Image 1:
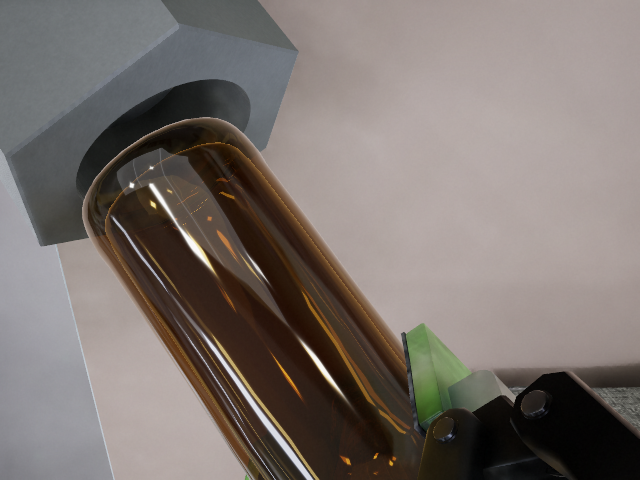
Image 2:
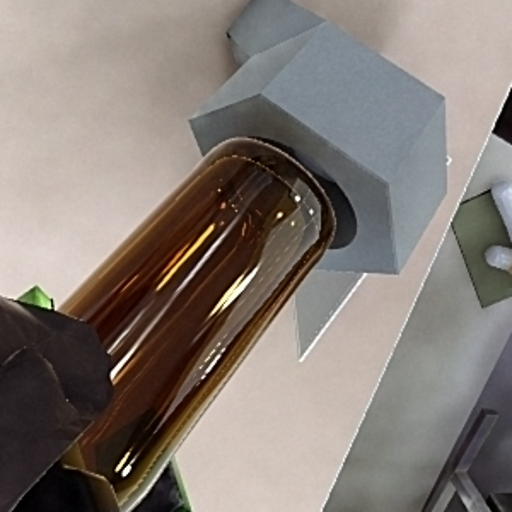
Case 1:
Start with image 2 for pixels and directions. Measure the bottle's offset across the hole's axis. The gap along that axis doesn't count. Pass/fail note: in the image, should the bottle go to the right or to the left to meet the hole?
To the right
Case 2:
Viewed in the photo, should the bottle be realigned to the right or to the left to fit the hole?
Right
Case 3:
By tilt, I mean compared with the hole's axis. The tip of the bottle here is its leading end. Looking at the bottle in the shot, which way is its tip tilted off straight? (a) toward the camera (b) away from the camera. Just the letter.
a
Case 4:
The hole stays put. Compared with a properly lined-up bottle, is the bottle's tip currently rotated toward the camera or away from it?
The tip is rotated 2° toward the camera.
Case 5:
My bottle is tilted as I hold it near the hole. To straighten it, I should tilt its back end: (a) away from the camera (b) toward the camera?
b
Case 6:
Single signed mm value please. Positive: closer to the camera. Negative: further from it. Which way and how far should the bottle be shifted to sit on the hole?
-4
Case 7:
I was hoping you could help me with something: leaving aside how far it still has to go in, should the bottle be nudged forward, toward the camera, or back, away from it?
back
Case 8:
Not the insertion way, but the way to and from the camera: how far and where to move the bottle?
4 mm farther from the camera
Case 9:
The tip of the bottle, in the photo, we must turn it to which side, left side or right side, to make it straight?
left
